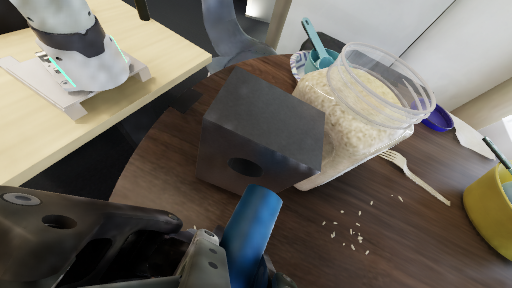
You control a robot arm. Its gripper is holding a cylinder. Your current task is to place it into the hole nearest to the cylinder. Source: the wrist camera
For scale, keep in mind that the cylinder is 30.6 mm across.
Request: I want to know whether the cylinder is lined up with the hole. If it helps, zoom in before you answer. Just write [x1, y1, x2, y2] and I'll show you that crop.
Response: [170, 68, 390, 288]
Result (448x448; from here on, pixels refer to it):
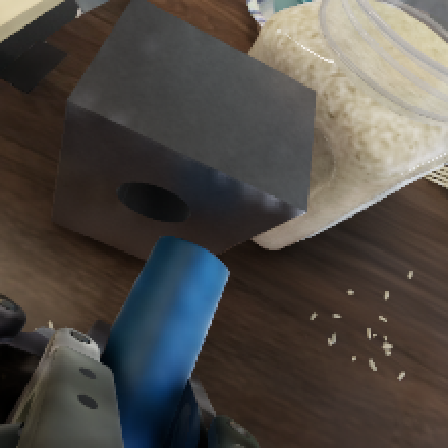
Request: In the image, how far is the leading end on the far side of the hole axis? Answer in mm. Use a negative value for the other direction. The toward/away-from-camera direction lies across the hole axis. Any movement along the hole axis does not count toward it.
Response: 2.5
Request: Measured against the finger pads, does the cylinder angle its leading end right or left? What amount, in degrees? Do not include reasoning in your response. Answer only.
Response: Right, 0.7 deg
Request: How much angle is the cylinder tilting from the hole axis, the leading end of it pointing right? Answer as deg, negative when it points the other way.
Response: 9.6
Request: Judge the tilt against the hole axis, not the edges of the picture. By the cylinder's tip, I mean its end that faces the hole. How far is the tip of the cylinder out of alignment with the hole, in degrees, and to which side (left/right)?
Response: 9.6 degrees, right
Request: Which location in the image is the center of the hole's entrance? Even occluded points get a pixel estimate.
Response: (153, 203)
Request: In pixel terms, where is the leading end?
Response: (192, 256)
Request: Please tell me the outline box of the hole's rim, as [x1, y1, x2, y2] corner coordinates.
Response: [116, 182, 191, 222]
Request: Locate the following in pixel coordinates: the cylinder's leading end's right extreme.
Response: (228, 275)
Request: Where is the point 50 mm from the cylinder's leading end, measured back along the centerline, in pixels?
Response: (128, 397)
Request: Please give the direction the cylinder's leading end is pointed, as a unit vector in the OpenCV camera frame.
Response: [0.44, -0.74, 0.51]
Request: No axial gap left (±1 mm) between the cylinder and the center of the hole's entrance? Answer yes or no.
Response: No
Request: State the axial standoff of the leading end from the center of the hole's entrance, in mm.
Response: 15.1 mm
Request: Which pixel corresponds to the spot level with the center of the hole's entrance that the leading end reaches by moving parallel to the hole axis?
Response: (201, 222)
